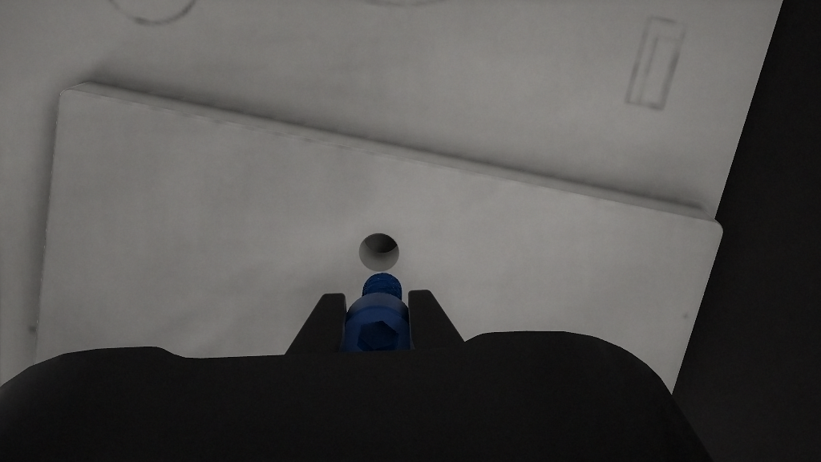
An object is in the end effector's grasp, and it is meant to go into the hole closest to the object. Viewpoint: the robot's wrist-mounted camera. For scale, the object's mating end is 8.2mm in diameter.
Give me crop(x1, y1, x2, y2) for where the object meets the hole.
crop(280, 150, 460, 330)
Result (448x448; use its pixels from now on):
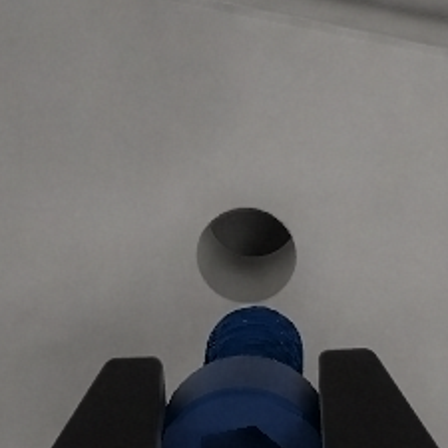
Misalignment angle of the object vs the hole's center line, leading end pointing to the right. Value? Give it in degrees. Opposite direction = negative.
0
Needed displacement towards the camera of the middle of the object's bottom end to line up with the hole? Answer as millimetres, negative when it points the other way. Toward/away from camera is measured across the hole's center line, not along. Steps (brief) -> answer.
Leading end at (255, 350), hole at (246, 256)
Gap along the axis ≈ 18.1 mm
Pushed straight in, it lands at (263, 282)
Its miss has a component of 24.1 px further from the camera
Scale that way ≈ 10.39 px/mm
Offset = 24.1 / 10.39 = 2.3 mm
Answer: +2.3
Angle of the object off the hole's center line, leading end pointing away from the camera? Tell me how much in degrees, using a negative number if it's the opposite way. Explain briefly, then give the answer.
If it were straight, the object would be seen about 20° from end-on
It's seen about 18° from end-on
Its tail end leans 20 - 18 = 2° nearer to the camera, so its leading end points further from the camera
Answer: +2
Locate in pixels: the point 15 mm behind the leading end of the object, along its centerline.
(248, 409)
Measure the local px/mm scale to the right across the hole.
10.9
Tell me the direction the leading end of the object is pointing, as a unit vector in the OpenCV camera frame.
[0.00, -0.24, 0.97]
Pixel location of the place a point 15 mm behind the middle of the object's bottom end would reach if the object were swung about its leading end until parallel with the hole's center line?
(246, 416)
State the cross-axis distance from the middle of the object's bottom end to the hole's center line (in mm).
3.0
